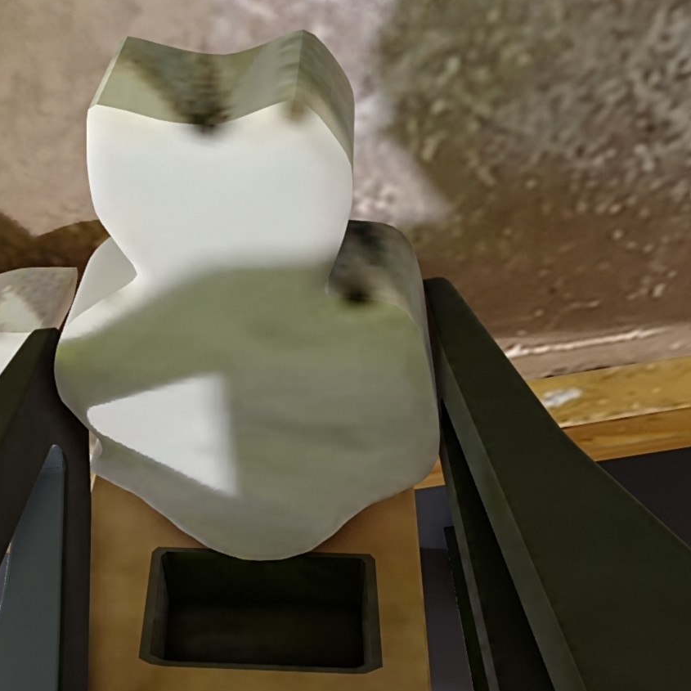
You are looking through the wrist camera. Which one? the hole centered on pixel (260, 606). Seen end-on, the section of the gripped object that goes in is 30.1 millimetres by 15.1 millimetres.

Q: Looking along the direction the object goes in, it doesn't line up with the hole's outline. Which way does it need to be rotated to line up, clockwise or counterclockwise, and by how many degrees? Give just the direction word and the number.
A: counterclockwise 4.0

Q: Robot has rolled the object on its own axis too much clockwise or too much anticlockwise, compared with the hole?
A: clockwise

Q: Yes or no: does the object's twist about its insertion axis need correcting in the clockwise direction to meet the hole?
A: No

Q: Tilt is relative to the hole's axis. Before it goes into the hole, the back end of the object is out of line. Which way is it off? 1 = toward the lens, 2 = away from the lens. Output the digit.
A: 1

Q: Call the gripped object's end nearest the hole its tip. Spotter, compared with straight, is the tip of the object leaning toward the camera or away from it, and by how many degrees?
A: Away from the camera, 3.8°

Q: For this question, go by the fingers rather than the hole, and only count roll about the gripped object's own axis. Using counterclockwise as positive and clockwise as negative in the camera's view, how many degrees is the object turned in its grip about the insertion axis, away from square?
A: -9.2°

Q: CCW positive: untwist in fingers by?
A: +9.2°

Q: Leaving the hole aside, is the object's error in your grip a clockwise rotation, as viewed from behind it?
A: Yes

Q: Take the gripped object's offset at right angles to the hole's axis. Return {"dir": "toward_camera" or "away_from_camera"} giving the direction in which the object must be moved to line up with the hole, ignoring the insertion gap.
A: {"dir": "toward_camera"}
